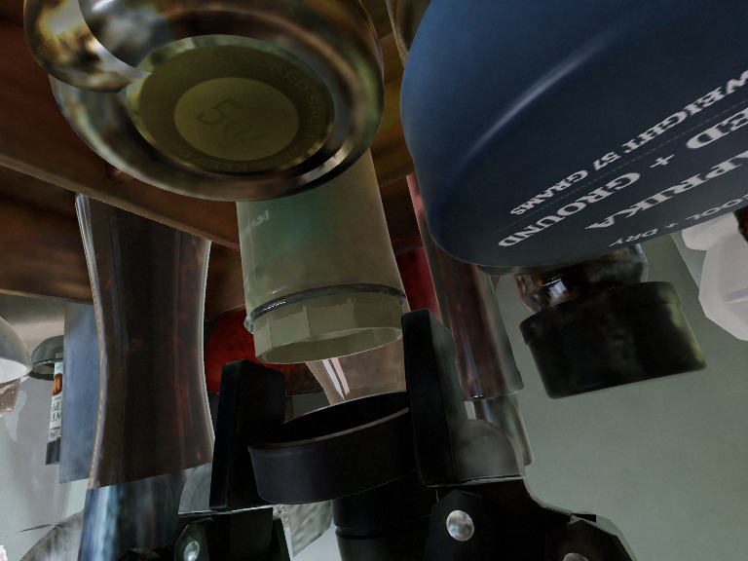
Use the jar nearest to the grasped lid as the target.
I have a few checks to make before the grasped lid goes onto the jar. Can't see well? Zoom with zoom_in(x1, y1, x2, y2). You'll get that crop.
zoom_in(130, 260, 410, 540)
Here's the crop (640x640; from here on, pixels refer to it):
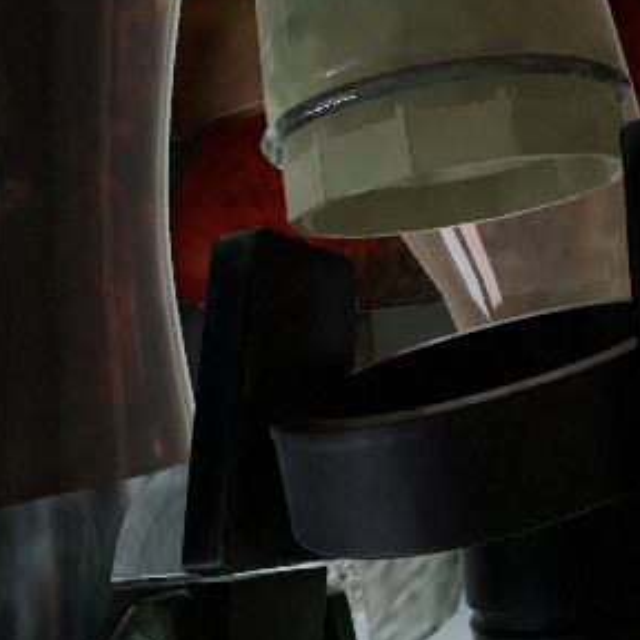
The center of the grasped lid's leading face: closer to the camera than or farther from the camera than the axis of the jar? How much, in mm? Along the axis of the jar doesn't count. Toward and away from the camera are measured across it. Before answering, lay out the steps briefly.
Leading end at (488, 352), jar at (464, 200)
Gap along the axis ≈ 19.1 mm
Pushed straight on, it lands at (463, 191)
Its miss has a component of 8.8 px closer to the camera
Scale that way ≈ 1.41 px/mm
Offset = 8.8 / 1.41 = 6.2 mm
So: closer, 6.2 mm
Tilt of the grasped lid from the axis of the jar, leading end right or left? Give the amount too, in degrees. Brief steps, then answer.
Leading end at (488, 352)
10 mm back along its center line: (509, 440)
If it were straight, that would be at (503, 444)
The difference has a component of 6.3 px right
At about 8.84 px/mm, that's 6.3 / 8.84 = 0.7 mm
Its rear end leans asin(0.7 / 10) = 4° that way, so its leading end points left
So: left, 4 degrees
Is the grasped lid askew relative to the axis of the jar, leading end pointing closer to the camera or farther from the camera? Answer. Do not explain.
closer
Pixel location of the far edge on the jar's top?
(468, 225)
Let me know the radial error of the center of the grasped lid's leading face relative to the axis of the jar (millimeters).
6.2 mm
